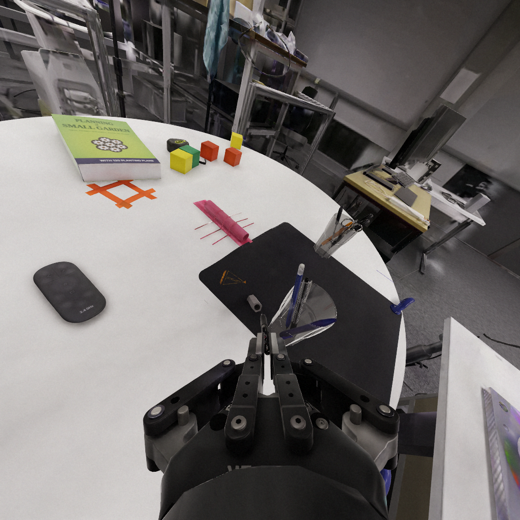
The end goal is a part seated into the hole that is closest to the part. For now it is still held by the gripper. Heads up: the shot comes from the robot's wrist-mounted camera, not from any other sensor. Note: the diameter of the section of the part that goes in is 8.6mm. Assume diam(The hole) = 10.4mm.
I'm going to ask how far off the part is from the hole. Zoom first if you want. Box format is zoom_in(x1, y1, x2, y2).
zoom_in(210, 260, 310, 360)
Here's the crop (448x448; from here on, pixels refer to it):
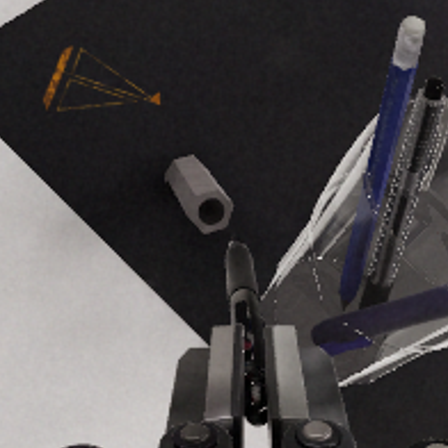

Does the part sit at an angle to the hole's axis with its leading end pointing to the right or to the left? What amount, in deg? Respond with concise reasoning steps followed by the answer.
Leading end at [235, 236]
50 mm back along its center line: [241, 281]
If it were straight, that would be at [272, 289]
The difference has a component of 30.3 px to the left
At about 3.26 px/mm, that's 30.3 / 3.26 = 9.3 mm
Its rear end leans asin(9.3 / 50) = 11° that way, so its leading end points to the right
Answer: 11° right

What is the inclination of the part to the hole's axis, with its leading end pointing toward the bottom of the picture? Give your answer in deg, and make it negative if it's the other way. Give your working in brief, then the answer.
Leading end at [235, 236]
50 mm back along its center line: [241, 281]
If it were straight, that would be at [272, 289]
The difference has a component of 9.6 px toward the top of the picture
At about 3.26 px/mm, that's 9.6 / 3.26 = 2.9 mm
Its rear end leans asin(2.9 / 50) = 3° that way, so its leading end points toward the bottom of the picture
Answer: 3

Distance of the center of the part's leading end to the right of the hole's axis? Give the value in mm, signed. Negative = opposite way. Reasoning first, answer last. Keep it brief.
Leading end at [235, 236], hole at [211, 211]
Gap along the axis ≈ 25.7 mm
Pushed straight in, it lands at [221, 214]
Its miss has a component of 9.7 px to the right
Scale that way ≈ 2.55 px/mm
Offset = 9.7 / 2.55 = 3.8 mm
Answer: 3.8

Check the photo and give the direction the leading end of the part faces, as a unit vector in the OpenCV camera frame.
[-0.02, 0.01, 1.00]

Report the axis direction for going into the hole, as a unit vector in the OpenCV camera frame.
[-0.21, -0.05, 0.98]
